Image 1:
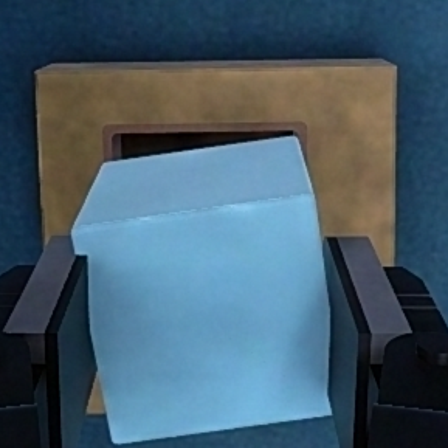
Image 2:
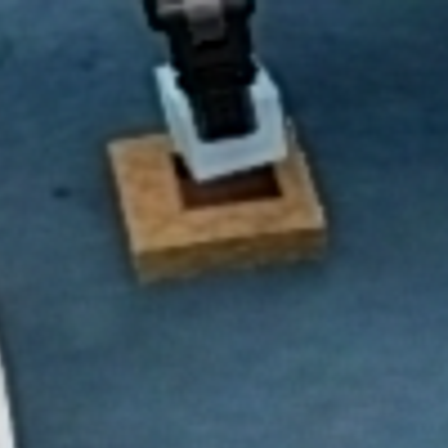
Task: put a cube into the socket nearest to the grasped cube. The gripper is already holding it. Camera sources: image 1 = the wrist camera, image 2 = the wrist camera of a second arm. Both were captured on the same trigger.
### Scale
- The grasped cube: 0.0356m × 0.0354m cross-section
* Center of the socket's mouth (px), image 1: (206, 222)
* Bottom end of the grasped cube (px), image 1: (213, 239)
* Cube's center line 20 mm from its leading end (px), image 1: (211, 281)
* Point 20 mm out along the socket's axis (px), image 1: (204, 248)
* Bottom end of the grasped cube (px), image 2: (228, 144)
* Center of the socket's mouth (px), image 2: (225, 174)
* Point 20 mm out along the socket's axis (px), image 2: (223, 141)
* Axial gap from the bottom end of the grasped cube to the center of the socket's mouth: 19 mm
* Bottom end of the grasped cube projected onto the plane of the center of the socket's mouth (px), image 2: (230, 176)
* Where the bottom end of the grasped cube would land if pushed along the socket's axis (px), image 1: (215, 214)
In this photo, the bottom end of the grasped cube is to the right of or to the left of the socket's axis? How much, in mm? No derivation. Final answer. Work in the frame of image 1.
2 mm right
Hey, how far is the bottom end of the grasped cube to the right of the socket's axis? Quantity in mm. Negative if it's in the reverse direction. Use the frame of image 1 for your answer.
2
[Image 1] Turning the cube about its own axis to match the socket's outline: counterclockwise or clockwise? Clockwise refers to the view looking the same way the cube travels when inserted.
Clockwise
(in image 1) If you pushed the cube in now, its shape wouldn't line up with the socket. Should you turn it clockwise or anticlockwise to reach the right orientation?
Turn it clockwise.
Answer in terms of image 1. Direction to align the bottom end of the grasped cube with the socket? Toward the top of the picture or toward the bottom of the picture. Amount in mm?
2 mm down
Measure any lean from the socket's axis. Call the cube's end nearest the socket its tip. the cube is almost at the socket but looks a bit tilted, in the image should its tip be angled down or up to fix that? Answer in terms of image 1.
its tip should be angled down.
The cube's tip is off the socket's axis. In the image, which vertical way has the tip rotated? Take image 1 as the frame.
Up
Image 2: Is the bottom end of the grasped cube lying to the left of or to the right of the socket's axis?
Right
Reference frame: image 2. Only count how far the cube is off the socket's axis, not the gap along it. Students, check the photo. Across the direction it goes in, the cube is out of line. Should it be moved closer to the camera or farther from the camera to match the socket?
Farther
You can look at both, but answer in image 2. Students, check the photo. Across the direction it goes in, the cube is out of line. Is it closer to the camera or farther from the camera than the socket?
Closer
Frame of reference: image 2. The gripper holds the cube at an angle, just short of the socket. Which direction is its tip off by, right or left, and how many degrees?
Right, 5 degrees
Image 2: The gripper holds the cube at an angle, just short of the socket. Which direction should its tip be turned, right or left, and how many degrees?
Left, 5 degrees
